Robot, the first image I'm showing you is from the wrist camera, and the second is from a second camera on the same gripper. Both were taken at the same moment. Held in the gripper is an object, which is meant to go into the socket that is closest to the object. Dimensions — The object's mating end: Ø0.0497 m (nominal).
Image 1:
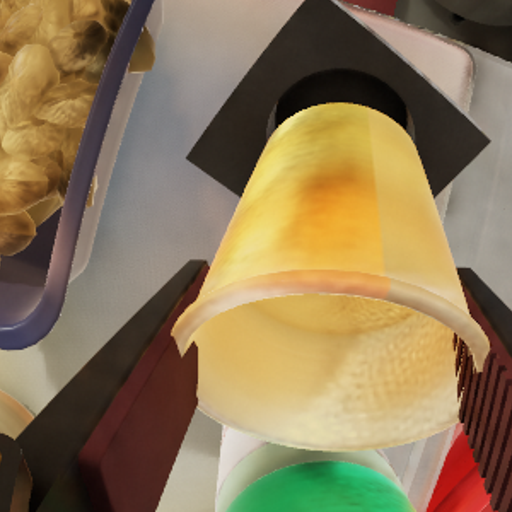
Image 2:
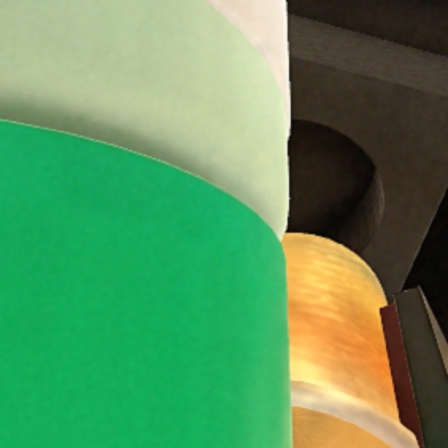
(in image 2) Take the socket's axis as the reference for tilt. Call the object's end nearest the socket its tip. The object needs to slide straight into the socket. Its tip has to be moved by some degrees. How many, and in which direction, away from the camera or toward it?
12 degrees, toward the camera.

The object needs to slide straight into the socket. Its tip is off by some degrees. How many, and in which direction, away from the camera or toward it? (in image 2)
12 degrees, away from the camera.

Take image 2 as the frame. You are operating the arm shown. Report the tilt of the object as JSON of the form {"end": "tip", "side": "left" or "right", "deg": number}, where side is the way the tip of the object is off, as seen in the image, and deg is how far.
{"end": "tip", "side": "right", "deg": 4}

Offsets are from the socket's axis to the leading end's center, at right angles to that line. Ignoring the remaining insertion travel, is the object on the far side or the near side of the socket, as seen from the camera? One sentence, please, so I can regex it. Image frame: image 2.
It is on the far side.

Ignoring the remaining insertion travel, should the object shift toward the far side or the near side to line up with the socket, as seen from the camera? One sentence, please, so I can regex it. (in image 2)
It should shift toward the near side.

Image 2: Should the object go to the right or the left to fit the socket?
It should go to the left.

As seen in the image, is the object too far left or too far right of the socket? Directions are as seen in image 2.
Too far right
